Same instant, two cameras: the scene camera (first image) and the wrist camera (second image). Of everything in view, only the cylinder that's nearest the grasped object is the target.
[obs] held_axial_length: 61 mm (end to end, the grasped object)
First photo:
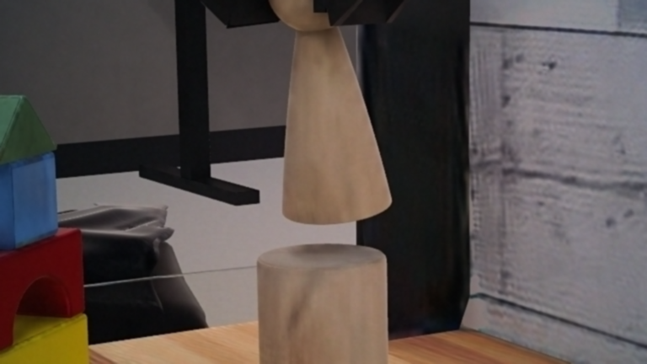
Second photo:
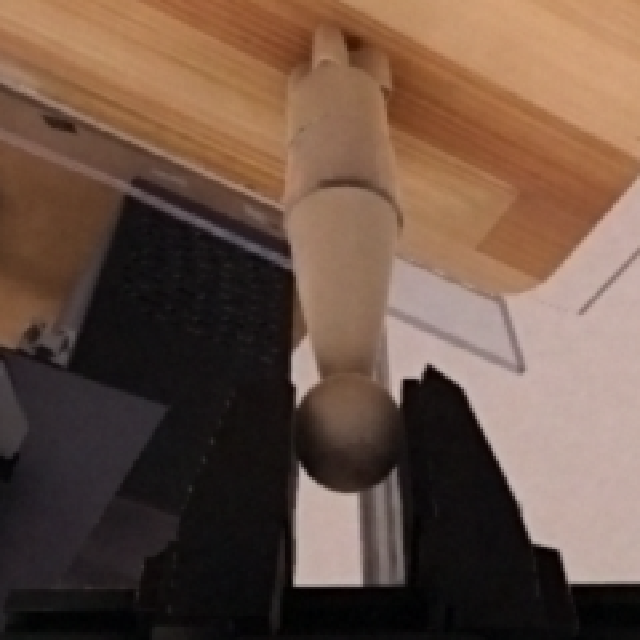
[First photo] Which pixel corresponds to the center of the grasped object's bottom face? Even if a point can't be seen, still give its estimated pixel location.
x=337, y=206
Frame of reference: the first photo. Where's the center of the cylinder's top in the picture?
x=321, y=254
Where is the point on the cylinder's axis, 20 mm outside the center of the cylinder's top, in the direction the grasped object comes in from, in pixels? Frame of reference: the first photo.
x=319, y=165
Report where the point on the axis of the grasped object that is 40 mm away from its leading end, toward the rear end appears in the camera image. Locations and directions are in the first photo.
x=317, y=33
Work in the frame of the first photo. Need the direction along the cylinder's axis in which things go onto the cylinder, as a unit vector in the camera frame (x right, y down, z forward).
[0.02, 0.99, 0.15]
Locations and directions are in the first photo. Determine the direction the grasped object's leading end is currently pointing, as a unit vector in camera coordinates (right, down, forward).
[0.11, 0.95, 0.29]
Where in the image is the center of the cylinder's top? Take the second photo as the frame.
x=343, y=227
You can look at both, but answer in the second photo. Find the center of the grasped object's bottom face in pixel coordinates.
x=342, y=225
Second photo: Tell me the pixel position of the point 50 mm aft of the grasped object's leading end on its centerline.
x=348, y=428
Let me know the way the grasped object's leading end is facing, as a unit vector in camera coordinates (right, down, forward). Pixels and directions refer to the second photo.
[-0.01, -0.64, 0.77]
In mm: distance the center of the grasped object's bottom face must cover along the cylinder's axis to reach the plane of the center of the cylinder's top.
10 mm
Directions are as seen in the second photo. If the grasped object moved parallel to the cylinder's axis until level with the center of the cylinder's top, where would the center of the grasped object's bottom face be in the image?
x=341, y=201
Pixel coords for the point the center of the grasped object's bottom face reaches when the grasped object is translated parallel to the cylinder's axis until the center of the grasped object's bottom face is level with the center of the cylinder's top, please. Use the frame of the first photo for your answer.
x=337, y=248
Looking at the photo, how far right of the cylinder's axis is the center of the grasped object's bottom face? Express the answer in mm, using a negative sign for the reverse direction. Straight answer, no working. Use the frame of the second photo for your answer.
0
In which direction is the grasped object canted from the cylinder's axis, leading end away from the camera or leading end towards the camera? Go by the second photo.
towards
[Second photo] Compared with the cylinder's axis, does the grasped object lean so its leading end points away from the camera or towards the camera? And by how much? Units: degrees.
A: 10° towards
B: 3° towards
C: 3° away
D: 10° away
A
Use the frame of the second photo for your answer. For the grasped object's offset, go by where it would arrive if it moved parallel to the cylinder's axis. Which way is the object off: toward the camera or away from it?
Toward the camera, 8 mm.
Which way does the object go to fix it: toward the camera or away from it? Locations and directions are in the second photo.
Away from the camera, 8 mm.
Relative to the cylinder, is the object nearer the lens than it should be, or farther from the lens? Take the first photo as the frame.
Farther
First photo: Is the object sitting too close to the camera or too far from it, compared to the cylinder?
Too far
